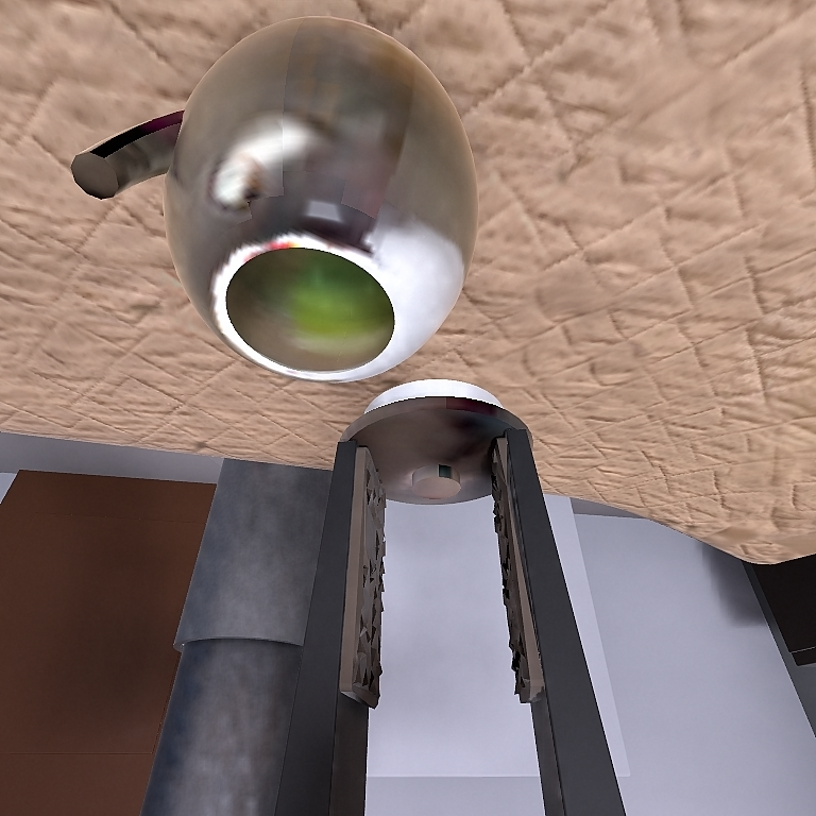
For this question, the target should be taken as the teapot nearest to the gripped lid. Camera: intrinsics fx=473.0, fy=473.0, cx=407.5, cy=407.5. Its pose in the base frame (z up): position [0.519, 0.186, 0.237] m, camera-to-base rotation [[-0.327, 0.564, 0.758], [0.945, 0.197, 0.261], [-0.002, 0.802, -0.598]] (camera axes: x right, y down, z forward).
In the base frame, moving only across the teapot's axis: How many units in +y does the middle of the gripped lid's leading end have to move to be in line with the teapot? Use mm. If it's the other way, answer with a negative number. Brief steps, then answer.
Move right ≈ -31.0 mm, along [-0.24, 0.97, 0.00]
Move away from the camera ≈ -15.9 mm, along [0.97, 0.24, 0.00]
y: -31.0 × 0.97 + -15.9 × 0.24 = -33.9 mm
Answer: -33.9

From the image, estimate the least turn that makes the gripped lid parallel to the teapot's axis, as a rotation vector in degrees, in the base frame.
[0, 0, 0]

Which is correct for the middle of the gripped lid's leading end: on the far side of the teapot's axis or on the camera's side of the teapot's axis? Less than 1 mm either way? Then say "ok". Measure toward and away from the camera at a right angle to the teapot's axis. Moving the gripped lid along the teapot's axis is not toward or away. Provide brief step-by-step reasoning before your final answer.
Leading end at (433, 424), teapot at (312, 319)
Gap along the axis ≈ 17.5 mm
Pushed straight in, it lands at (431, 371)
Its miss has a component of 43.8 px away from the camera
Scale that way ≈ 2.75 px/mm
Offset = 43.8 / 2.75 = 15.9 mm
Answer: far side

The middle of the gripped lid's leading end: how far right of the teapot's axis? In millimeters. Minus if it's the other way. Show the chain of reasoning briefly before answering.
Leading end at (433, 424), teapot at (312, 319)
Gap along the axis ≈ 17.5 mm
Pushed straight in, it lands at (431, 371)
Its miss has a component of 122.0 px right
Scale that way ≈ 3.94 px/mm
Offset = 122.0 / 3.94 = 31.0 mm
Answer: 31.0

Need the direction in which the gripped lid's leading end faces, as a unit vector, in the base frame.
[-0.01, -0.01, -1.00]

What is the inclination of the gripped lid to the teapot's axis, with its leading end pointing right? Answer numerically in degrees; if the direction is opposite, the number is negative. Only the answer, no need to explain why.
0

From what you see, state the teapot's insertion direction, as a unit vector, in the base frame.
[0.00, 0.00, -1.00]

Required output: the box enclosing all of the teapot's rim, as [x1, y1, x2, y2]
[226, 246, 395, 373]

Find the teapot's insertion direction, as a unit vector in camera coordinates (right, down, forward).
[0.00, -0.80, 0.60]

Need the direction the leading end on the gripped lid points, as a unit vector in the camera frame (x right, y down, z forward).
[0.00, -0.81, 0.59]

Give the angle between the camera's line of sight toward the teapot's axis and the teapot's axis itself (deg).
44

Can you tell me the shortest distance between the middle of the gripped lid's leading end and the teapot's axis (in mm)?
34.8
